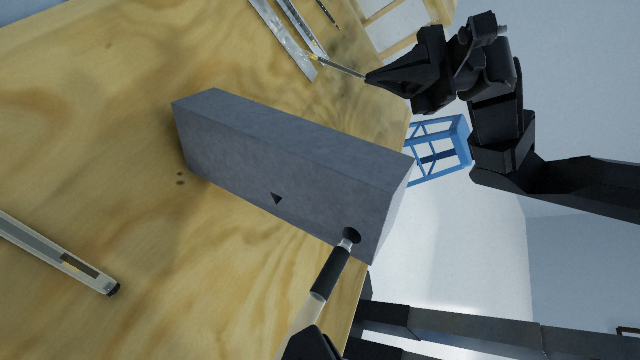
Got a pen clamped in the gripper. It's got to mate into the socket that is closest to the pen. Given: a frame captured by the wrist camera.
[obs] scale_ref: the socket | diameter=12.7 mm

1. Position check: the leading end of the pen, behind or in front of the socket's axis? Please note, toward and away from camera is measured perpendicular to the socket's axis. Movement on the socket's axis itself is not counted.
Behind

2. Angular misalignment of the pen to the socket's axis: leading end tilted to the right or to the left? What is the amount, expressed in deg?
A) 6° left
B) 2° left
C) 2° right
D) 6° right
A

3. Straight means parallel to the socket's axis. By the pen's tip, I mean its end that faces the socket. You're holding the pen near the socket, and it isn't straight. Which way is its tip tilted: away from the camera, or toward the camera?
toward

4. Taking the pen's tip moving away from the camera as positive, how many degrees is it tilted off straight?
-10°

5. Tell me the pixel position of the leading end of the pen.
[347, 241]

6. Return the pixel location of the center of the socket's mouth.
[351, 235]

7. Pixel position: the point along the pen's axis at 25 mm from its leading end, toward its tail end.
[328, 277]

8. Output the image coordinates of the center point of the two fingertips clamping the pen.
[309, 335]

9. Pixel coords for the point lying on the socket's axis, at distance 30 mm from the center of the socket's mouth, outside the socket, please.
[325, 272]

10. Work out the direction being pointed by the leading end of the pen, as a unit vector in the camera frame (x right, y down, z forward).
[0.48, -0.66, 0.59]

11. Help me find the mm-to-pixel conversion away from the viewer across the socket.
1.1

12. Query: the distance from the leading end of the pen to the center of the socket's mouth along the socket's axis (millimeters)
1.3

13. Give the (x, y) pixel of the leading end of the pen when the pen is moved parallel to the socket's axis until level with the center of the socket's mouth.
[348, 240]
